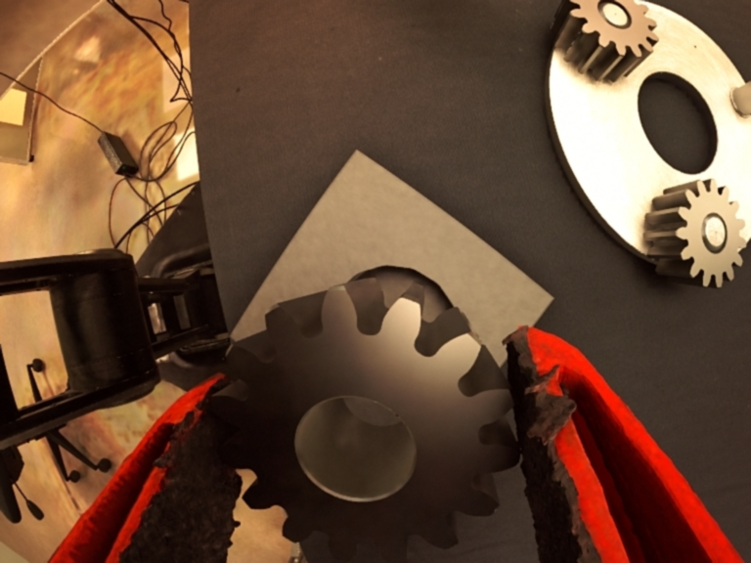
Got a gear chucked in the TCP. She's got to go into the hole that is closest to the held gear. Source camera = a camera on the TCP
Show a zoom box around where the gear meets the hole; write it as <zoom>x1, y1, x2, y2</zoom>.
<zoom>210, 220, 530, 540</zoom>
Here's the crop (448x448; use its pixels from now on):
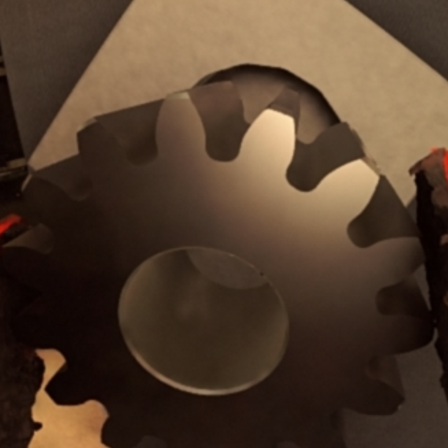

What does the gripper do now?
Shift the gear 5 mm left. Then slide it straight in.

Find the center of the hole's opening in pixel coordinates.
(252, 159)

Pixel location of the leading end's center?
(238, 237)

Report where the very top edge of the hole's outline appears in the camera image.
(252, 63)

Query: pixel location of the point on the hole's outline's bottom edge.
(251, 248)

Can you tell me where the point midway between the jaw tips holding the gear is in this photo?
(220, 241)

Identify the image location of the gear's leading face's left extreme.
(93, 226)

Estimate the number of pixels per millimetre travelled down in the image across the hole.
4.0

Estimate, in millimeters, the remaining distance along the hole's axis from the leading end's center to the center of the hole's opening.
Hard to tell when looking along the axis: roughly 54 to 67 mm. A look from the side would settle it.

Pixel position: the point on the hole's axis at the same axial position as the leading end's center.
(205, 246)

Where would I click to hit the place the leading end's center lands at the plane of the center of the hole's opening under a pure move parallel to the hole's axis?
(271, 153)
